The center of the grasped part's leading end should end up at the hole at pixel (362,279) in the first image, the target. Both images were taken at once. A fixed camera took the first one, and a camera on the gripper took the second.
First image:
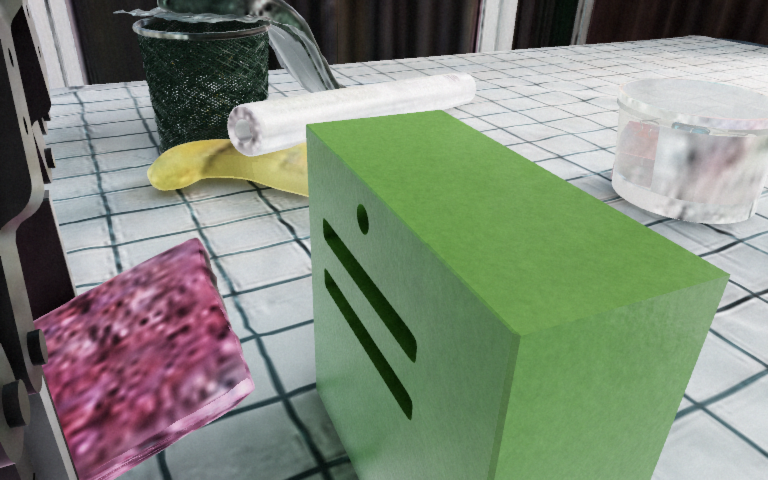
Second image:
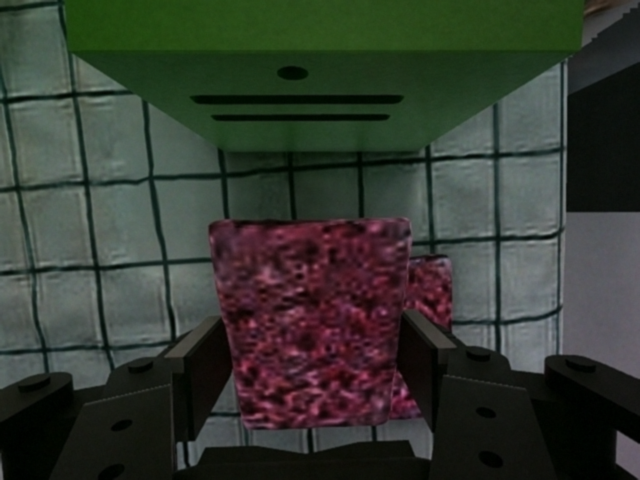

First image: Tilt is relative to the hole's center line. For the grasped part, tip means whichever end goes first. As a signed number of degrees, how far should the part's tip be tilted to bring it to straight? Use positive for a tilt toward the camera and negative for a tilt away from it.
-12°
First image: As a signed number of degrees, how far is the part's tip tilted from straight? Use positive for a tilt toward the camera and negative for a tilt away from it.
+12°
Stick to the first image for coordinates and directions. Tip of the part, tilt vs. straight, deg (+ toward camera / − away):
12°
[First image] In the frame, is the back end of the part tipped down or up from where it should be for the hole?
down
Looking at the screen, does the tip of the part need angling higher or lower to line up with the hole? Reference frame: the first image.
Lower
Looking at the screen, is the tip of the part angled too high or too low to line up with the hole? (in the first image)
Too high
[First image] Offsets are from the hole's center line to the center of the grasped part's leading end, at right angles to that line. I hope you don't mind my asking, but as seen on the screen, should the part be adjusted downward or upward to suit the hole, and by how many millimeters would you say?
Downward, 3 mm
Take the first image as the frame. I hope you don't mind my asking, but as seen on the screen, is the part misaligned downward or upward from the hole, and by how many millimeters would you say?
Upward, 3 mm
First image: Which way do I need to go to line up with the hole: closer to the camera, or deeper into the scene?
Deeper into the scene.
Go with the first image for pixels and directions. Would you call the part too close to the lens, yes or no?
Yes
